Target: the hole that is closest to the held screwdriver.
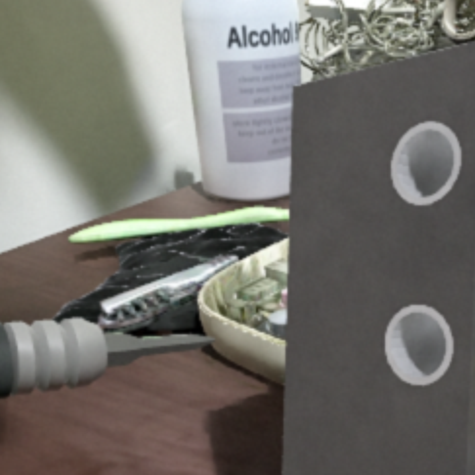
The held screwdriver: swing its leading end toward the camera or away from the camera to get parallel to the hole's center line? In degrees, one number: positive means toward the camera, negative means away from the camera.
-10

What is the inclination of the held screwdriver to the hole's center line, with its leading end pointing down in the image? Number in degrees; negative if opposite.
-2

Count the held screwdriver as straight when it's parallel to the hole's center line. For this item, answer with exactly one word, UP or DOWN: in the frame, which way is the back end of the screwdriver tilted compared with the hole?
DOWN

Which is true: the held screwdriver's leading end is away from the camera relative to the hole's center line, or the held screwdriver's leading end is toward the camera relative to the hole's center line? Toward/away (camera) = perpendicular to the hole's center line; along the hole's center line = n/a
away
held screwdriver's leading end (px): [213, 339]
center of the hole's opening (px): [417, 345]
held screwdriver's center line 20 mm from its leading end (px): [51, 355]
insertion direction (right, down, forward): [0.66, -0.03, 0.75]
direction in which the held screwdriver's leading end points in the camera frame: [0.78, -0.07, 0.62]
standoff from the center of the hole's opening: 35.0 mm
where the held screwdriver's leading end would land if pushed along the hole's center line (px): [377, 331]
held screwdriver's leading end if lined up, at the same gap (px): [256, 358]
